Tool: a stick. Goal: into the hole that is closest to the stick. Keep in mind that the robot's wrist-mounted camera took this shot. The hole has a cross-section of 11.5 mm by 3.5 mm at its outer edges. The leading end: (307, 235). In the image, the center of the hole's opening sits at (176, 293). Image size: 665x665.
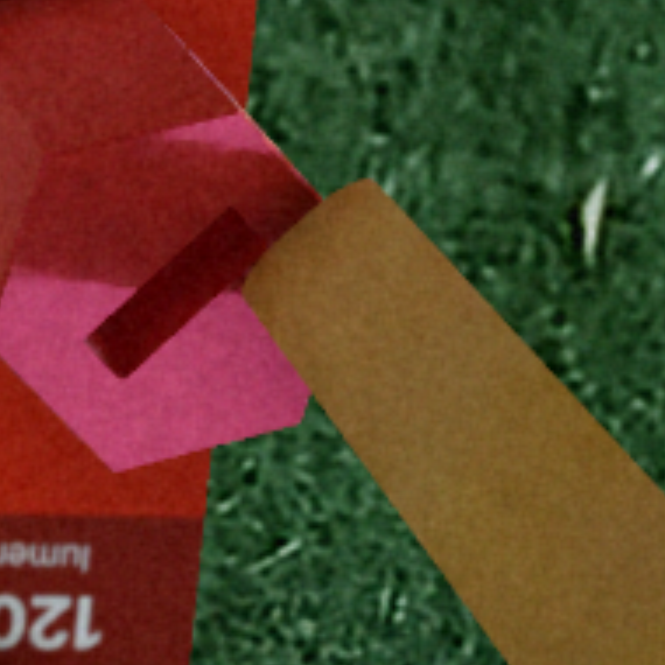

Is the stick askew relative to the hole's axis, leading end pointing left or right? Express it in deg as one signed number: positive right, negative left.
-0.6
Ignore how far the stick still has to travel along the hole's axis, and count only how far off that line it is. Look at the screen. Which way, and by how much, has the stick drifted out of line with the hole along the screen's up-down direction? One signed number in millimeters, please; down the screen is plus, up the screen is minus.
-3.0 mm
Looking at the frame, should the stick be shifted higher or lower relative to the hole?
Lower
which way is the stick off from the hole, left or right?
right
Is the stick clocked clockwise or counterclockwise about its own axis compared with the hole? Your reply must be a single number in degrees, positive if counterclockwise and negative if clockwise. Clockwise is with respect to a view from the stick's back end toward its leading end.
-0.9
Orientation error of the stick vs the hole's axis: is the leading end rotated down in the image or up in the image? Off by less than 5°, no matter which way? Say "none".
none
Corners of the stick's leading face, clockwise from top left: (239, 273), (352, 173), (374, 197), (261, 297)
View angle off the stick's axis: 21.2°
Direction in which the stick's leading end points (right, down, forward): [-0.30, -0.22, 0.93]
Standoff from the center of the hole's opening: 0.7 mm
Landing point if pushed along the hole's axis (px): (304, 232)
